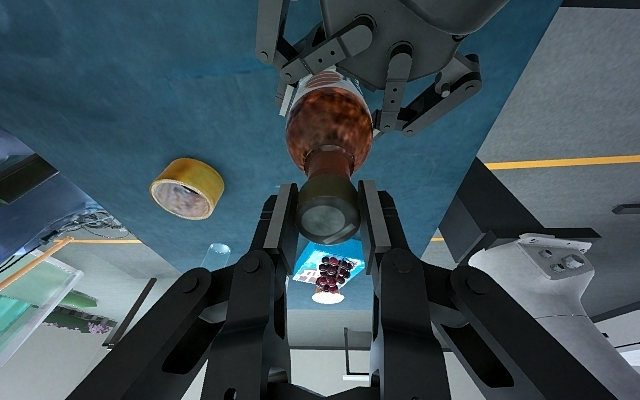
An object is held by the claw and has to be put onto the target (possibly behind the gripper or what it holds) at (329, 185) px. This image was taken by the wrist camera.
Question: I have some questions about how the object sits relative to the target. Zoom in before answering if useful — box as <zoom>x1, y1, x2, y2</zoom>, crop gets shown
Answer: <zoom>270, 120, 380, 230</zoom>
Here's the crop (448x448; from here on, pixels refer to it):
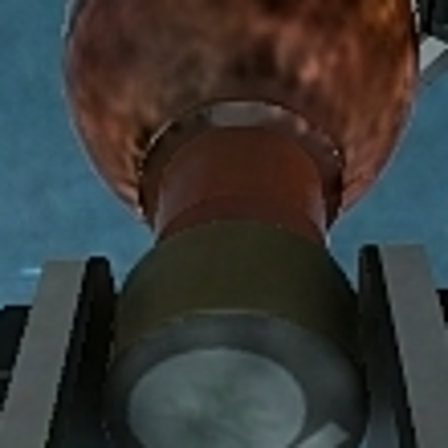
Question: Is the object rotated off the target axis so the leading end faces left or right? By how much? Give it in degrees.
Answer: 1° right
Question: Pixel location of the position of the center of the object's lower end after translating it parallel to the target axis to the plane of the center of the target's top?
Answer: (236, 252)
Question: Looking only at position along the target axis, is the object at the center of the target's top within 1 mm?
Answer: No
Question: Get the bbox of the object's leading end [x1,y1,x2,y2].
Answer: [114, 218, 359, 420]
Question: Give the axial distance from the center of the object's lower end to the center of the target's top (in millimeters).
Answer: 14.7
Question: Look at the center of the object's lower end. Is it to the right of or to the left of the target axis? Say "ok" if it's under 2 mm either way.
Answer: ok
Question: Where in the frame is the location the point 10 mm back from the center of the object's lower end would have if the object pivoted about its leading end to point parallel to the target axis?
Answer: (237, 388)
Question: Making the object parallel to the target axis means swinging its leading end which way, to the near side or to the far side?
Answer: Near side
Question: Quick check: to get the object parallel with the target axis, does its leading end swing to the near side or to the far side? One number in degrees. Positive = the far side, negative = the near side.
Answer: -10
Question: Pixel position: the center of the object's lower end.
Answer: (236, 327)
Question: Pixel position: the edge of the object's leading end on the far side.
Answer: (237, 420)
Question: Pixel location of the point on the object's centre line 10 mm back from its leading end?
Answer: (235, 377)
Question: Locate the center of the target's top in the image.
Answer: (240, 266)
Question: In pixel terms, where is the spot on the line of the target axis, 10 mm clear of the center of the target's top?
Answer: (240, 316)
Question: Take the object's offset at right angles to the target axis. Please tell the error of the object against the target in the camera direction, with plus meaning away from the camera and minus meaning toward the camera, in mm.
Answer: -2.5 mm
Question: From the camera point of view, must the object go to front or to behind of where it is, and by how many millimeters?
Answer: To behind, 2.5 mm
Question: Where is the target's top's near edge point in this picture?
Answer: (240, 192)
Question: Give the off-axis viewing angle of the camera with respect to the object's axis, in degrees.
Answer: 35
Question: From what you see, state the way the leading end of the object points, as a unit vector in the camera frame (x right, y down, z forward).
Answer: [0.04, -0.57, 0.82]
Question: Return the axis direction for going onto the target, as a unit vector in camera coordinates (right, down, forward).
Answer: [0.03, -0.71, 0.71]
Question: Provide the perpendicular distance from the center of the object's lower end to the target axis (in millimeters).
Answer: 2.6
